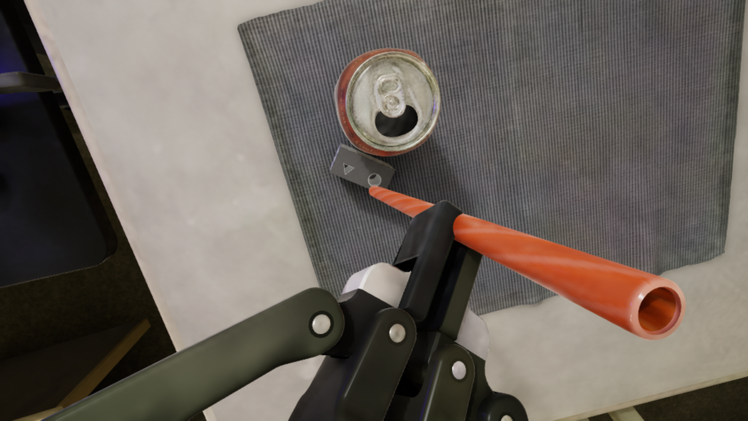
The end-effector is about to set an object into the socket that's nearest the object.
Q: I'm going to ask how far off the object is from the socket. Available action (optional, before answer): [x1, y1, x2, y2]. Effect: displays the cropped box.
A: [340, 140, 440, 240]
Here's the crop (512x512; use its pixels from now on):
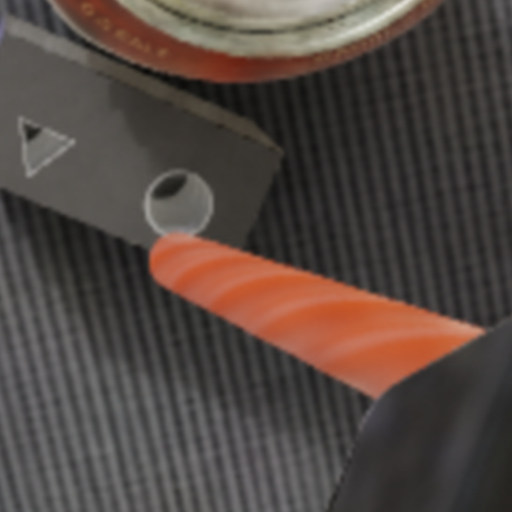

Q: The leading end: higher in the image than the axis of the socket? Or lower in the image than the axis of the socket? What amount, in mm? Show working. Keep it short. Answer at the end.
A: Leading end at x=176, y=260, socket at x=178, y=204
Gap along the axis ≈ 25.2 mm
Pushed straight in, it lands at x=162, y=229
Its miss has a component of 24.1 px down in the image
Scale that way ≈ 6.08 px/mm
Offset = 24.1 / 6.08 = 4.0 mm
So: 4.0 mm lower

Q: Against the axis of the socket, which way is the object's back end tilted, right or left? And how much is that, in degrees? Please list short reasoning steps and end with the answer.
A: Leading end at x=176, y=260
50 mm back along its center line: x=244, y=289
If it were straight, that would be at x=214, y=344
The difference has a component of 29.4 px right
At about 8.08 px/mm, that's 29.4 / 8.08 = 3.6 mm
Its back end leans asin(3.6 / 50) = 4° that way, so its leading end points left
So: 4° right

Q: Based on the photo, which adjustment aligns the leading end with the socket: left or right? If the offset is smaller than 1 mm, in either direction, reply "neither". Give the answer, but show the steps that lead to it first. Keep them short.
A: Leading end at x=176, y=260, socket at x=178, y=204
Gap along the axis ≈ 25.2 mm
Pushed straight in, it lands at x=162, y=229
Its miss has a component of 16.4 px left
Scale that way ≈ 6.09 px/mm
Offset = 16.4 / 6.09 = 2.7 mm
So: right

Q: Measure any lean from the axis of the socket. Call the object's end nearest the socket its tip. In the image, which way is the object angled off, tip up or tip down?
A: Tip down

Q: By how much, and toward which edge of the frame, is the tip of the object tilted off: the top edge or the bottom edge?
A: 8° toward the bottom edge

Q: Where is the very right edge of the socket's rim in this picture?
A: x=209, y=204

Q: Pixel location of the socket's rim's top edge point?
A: x=178, y=173

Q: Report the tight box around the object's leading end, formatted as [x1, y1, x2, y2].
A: [148, 232, 205, 289]

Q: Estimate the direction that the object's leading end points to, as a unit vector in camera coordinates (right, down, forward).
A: [-0.16, -0.12, 0.98]

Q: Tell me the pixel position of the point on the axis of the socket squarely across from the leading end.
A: x=194, y=234
